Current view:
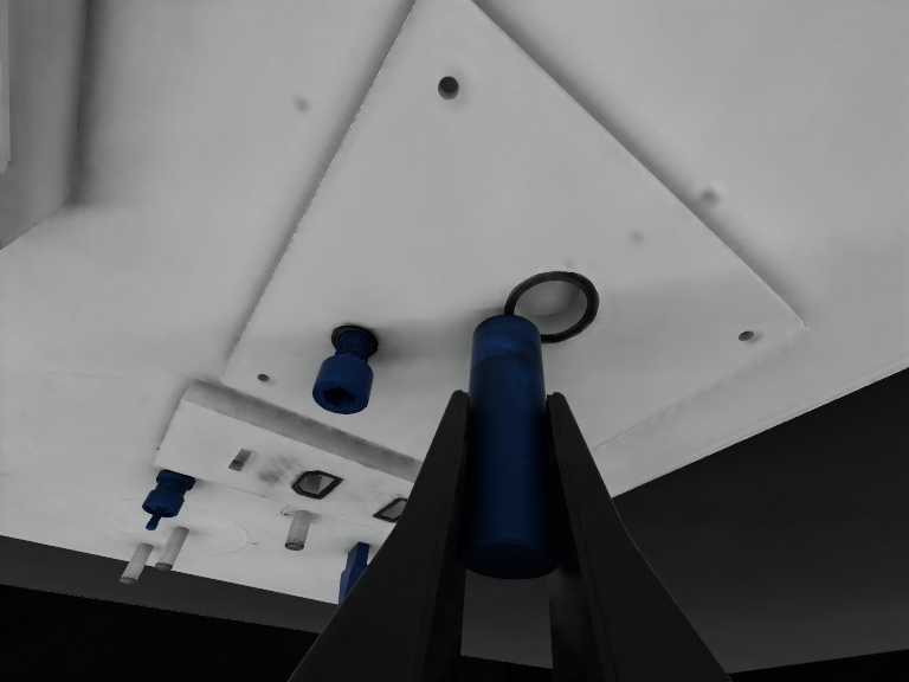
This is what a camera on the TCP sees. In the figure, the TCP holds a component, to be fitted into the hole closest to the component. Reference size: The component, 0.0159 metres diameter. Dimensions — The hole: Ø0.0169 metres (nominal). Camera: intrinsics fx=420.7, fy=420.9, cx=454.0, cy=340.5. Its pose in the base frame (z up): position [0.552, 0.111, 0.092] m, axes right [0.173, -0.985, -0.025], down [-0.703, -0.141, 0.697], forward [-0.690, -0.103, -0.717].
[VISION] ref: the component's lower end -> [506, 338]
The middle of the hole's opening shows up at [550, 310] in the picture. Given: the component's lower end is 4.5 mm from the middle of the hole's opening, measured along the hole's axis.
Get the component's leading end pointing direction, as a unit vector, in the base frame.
[0.01, -0.06, -1.00]

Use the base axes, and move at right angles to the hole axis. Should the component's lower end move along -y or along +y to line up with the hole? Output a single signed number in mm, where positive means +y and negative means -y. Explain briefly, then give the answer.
Move right ≈ 11.2 mm, along [0.39, -0.92, 0.00]
Move farther from the camera ≈ -2.7 mm, along [-0.92, -0.39, 0.00]
y: 11.2 × -0.92 + -2.7 × -0.39 = -9.3 mm
Answer: -9.3

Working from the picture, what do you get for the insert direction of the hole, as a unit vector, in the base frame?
[0.00, 0.00, -1.00]

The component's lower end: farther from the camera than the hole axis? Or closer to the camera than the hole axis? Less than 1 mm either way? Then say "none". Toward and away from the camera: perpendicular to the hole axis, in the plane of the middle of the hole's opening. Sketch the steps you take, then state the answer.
Leading end at [506, 338], hole at [550, 310]
Gap along the axis ≈ 4.5 mm
Pushed straight in, it lands at [504, 325]
Its miss has a component of 8.5 px farther from the camera
Scale that way ≈ 3.11 px/mm
Offset = 8.5 / 3.11 = 2.7 mm
Answer: farther

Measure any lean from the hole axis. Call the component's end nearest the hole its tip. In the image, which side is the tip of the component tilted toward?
Right

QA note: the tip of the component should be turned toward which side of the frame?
Left

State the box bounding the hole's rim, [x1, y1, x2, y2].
[514, 280, 587, 336]

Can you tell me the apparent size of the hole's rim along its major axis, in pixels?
74 px

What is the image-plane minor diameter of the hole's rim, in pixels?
54 px

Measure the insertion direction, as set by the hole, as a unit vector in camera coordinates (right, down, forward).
[0.03, -0.70, 0.72]

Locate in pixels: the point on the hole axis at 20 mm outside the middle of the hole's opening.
[564, 374]

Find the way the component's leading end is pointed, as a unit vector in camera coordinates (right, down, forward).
[0.08, -0.69, 0.72]
